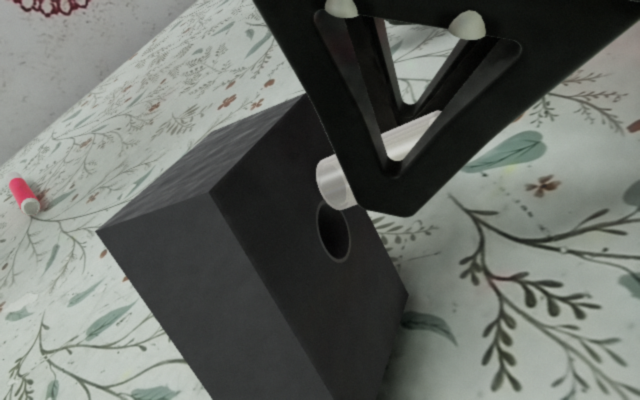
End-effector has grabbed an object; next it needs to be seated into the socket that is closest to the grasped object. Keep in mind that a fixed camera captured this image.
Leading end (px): (332, 184)
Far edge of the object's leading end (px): (346, 181)
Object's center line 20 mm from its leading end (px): (393, 160)
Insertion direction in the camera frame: [-0.84, 0.25, 0.48]
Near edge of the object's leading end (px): (318, 188)
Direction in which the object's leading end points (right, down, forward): [-0.78, 0.30, 0.55]
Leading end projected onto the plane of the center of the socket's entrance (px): (323, 187)

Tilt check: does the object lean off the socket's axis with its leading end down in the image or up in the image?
Down

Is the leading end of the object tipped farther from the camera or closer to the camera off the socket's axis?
Farther

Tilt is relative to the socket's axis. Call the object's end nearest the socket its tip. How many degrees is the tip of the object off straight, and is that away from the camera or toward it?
5°, away from the camera
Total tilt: 6°
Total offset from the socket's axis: 12.5 mm
